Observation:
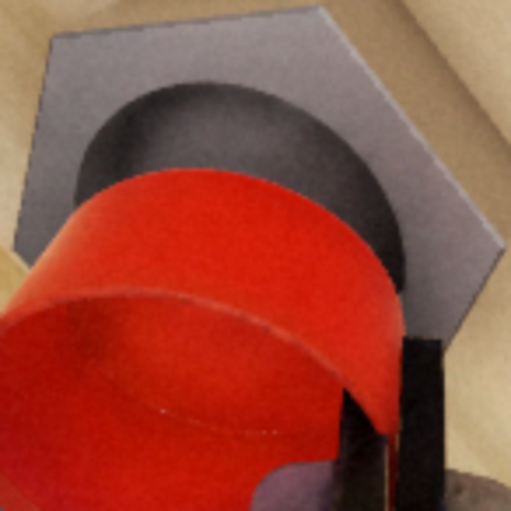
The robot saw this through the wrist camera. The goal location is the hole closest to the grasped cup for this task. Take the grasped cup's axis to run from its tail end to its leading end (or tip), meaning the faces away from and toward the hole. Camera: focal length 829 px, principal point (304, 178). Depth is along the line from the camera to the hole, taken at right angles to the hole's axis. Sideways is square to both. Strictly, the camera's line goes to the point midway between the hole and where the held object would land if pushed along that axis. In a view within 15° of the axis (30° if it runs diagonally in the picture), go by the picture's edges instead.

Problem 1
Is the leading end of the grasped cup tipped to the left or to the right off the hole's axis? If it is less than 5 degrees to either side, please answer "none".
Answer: left
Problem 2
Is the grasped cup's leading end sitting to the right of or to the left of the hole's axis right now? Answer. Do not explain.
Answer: right
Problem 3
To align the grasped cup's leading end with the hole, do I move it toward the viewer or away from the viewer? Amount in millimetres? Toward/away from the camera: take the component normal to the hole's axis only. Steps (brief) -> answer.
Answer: Leading end at (226, 311), hole at (231, 249)
Gap along the axis ≈ 11.0 mm
Pushed straight in, it lands at (245, 281)
Its miss has a component of 18.0 px away from the viewer
Scale that way ≈ 3.78 px/mm
Offset = 18.0 / 3.78 = 4.8 mm
Answer: toward, 4.8 mm
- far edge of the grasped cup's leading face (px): (158, 402)
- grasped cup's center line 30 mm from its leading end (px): (183, 433)
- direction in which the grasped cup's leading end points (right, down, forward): [0.16, -0.56, 0.81]
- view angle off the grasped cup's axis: 46 degrees
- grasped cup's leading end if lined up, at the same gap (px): (210, 277)
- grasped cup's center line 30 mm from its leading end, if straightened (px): (158, 412)
